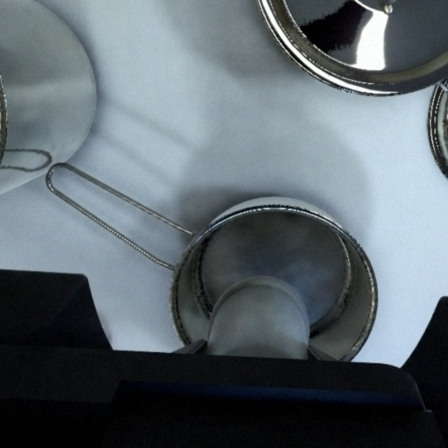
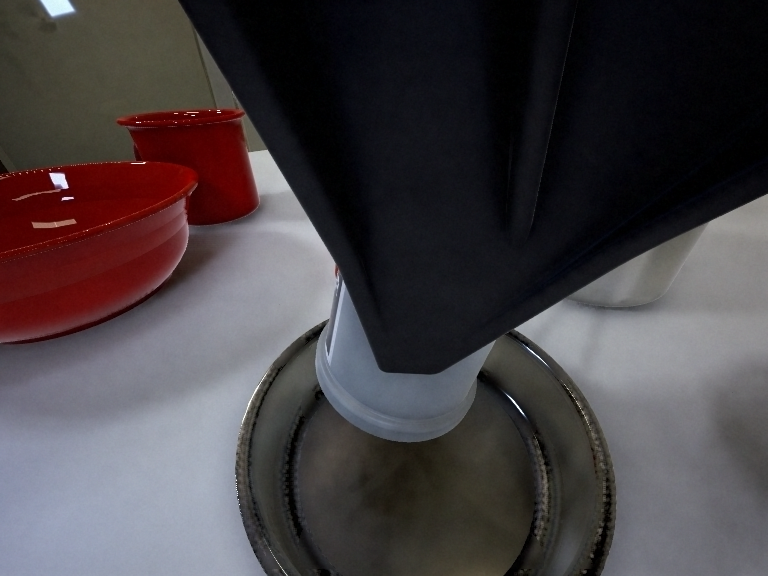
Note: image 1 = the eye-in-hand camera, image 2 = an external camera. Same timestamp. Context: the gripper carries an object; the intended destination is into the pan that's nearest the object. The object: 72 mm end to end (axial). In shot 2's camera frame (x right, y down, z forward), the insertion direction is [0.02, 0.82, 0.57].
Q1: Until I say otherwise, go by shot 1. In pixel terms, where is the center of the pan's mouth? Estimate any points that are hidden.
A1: (274, 303)
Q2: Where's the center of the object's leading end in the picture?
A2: (259, 326)
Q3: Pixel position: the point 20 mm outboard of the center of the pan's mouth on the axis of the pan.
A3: (273, 334)
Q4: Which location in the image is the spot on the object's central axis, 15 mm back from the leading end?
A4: (258, 344)
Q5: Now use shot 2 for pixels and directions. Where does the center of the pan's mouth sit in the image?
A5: (416, 402)
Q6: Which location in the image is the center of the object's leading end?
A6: (394, 367)
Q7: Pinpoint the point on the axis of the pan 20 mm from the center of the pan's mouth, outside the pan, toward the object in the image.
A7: (419, 354)
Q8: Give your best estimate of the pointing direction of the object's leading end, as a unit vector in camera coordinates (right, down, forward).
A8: [-0.19, 0.78, 0.60]
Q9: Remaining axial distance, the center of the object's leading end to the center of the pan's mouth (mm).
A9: 6.3 mm
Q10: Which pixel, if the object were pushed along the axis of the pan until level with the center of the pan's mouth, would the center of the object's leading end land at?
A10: (394, 380)
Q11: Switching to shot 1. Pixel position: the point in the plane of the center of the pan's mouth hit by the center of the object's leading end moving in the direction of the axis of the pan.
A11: (259, 317)
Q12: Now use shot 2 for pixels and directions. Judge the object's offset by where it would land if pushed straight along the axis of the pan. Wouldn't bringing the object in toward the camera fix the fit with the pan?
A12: Yes
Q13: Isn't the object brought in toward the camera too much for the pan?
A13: No
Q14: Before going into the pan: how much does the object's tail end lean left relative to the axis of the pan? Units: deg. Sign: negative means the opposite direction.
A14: -12
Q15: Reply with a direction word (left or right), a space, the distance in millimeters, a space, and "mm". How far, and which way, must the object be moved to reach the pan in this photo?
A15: right 6.7 mm
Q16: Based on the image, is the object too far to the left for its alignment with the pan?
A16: Yes
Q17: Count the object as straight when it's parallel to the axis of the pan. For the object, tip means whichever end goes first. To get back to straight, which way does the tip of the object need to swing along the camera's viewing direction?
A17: Toward the camera
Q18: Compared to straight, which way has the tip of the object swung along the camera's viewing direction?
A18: Away from the camera
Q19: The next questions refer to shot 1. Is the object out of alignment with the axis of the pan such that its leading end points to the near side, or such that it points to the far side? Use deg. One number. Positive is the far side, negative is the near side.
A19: 13
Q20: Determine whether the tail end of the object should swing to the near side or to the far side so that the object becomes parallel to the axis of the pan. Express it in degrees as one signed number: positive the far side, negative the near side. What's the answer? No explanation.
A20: 13
